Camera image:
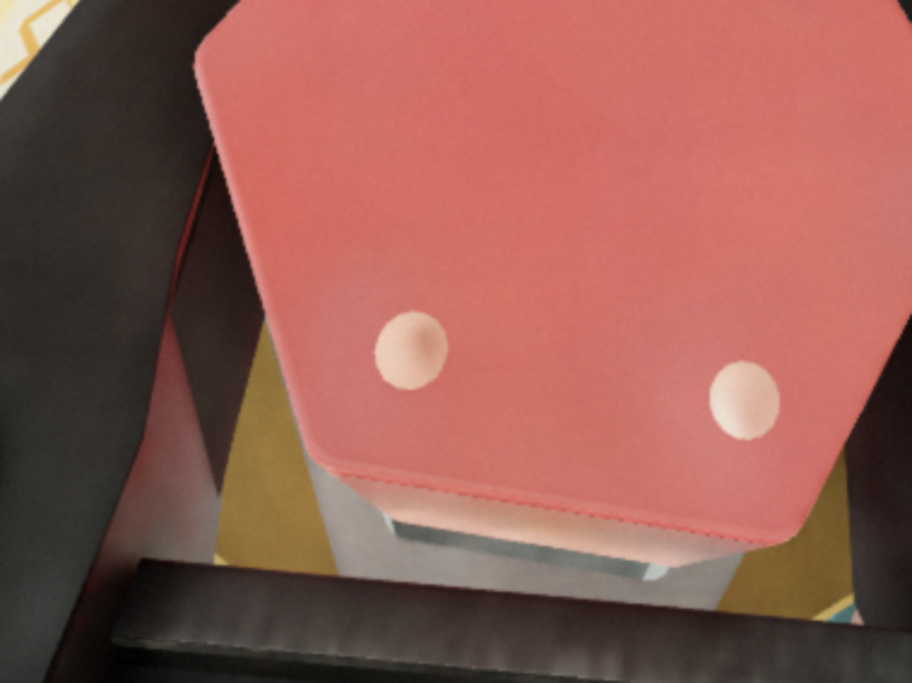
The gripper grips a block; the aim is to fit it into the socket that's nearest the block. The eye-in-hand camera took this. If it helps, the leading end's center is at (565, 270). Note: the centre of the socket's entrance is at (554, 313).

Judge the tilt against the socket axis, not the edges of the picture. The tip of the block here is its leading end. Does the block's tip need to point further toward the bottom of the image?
Yes

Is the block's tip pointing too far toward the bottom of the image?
No

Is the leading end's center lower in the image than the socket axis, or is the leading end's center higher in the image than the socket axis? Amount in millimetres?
0.5 mm lower

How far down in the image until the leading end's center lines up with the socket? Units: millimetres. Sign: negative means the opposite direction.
-0.5

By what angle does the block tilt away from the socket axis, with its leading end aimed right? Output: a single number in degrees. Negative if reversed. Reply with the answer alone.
1

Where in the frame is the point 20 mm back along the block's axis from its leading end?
(577, 202)

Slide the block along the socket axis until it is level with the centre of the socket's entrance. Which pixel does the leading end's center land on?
(555, 318)
